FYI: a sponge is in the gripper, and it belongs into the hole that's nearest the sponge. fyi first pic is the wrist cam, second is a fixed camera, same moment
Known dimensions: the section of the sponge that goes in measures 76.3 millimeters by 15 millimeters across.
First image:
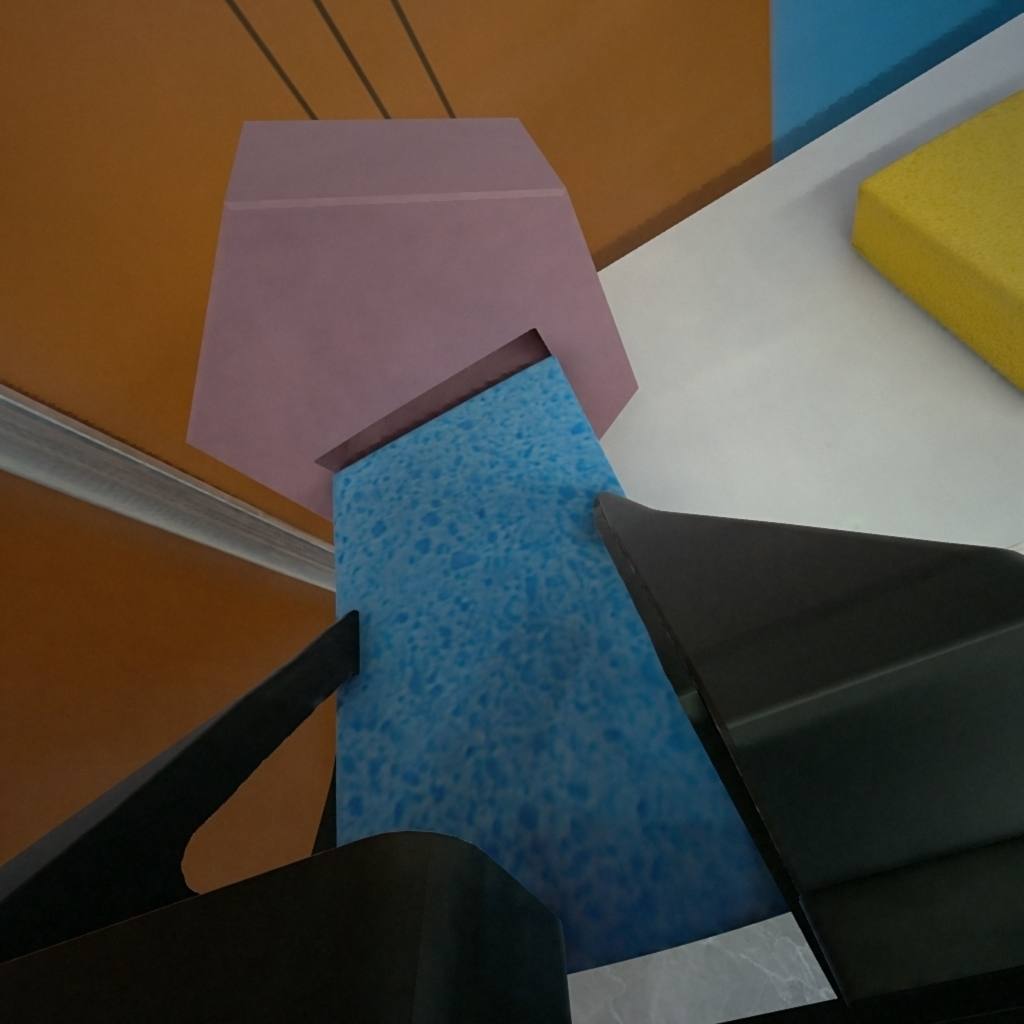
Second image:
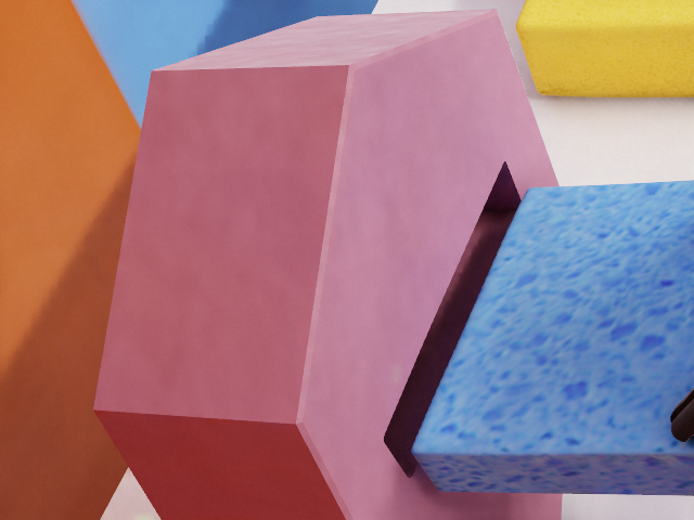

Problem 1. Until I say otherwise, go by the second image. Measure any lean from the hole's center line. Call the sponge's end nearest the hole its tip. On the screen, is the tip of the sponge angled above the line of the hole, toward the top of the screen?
No
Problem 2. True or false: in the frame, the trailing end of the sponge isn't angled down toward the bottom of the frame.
True
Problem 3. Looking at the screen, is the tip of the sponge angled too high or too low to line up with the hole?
Too low
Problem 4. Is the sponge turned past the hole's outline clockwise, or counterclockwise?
clockwise
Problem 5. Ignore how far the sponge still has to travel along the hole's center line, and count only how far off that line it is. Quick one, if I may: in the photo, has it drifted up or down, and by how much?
Down, 3.9 mm
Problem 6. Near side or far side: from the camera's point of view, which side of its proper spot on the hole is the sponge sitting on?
Far side
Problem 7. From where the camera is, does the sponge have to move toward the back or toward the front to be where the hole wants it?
front
